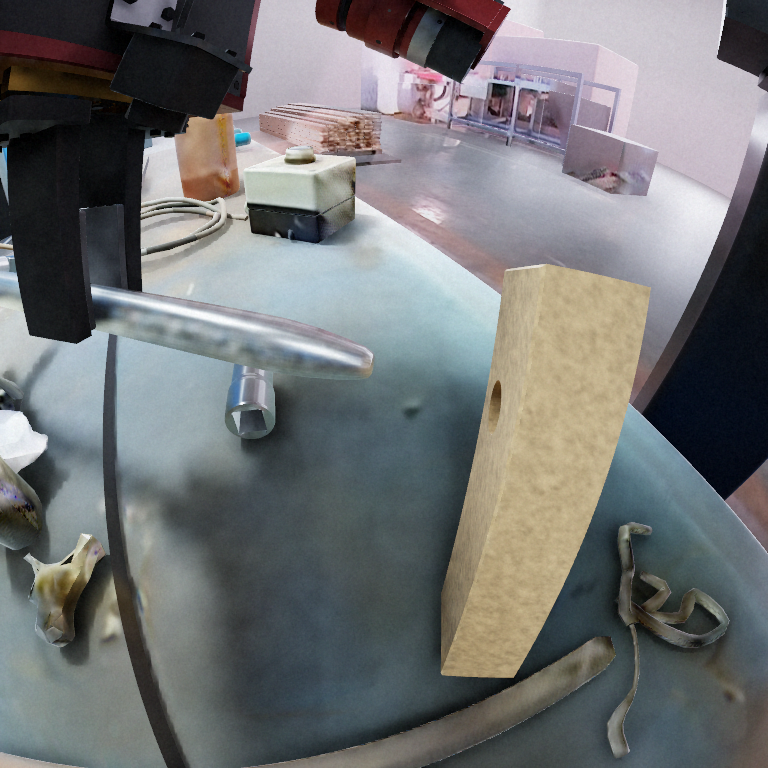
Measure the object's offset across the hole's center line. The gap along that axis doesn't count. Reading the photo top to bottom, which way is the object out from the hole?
Toward the top
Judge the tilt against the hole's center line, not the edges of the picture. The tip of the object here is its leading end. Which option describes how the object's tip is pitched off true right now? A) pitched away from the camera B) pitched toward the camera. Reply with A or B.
A
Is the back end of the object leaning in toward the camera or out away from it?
toward
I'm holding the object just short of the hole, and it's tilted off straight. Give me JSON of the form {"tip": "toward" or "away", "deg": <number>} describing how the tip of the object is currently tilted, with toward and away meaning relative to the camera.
{"tip": "away", "deg": 2}
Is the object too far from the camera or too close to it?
Too far from the camera, by 6.4 mm.
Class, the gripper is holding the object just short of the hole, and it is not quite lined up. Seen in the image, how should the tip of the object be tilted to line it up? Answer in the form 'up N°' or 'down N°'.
up 5°
